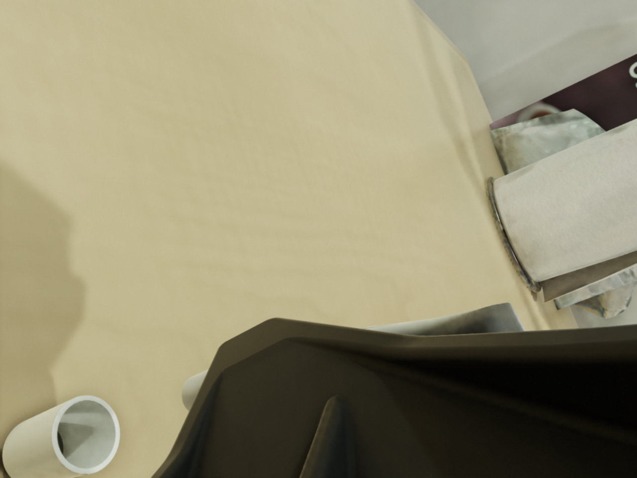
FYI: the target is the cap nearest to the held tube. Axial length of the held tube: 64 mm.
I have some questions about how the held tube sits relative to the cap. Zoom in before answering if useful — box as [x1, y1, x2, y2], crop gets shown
[40, 248, 270, 478]
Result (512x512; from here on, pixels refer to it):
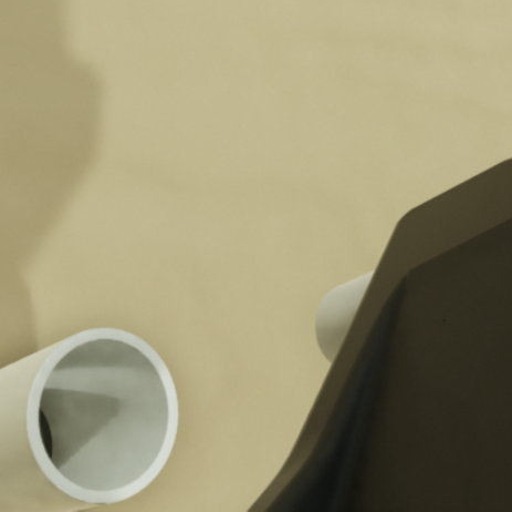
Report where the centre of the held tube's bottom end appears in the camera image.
(340,326)
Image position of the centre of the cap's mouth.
(106,413)
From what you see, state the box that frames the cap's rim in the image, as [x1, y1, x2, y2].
[39, 339, 168, 490]
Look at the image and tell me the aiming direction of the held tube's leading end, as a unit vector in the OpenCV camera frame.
[-0.83, 0.23, 0.50]
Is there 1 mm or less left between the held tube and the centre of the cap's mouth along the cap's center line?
No
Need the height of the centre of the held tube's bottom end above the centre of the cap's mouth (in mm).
22.2 mm
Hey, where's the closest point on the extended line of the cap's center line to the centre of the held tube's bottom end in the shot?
(276,358)
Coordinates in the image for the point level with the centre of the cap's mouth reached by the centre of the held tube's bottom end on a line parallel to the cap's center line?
(174,381)
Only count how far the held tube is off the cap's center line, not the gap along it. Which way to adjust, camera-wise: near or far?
Near.
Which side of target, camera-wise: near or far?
Far.
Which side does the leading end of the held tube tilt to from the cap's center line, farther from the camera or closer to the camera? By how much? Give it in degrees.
Farther, 1.2°
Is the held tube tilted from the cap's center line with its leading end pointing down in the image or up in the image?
Up
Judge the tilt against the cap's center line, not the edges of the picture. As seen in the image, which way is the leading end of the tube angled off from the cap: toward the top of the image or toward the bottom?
top
